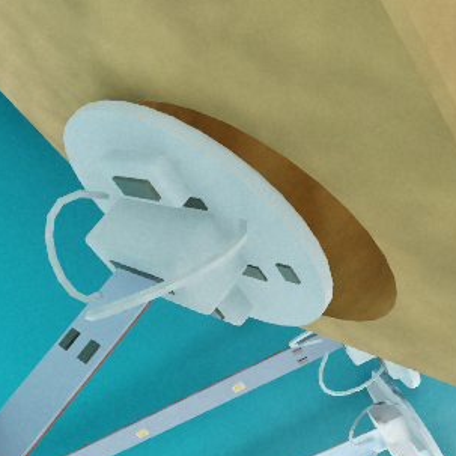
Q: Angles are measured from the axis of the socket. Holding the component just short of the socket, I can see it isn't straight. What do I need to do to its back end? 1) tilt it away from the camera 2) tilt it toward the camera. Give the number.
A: 1

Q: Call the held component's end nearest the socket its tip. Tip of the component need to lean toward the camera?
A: Yes

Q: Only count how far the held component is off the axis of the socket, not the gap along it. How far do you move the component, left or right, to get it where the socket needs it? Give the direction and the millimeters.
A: 5.3 mm right
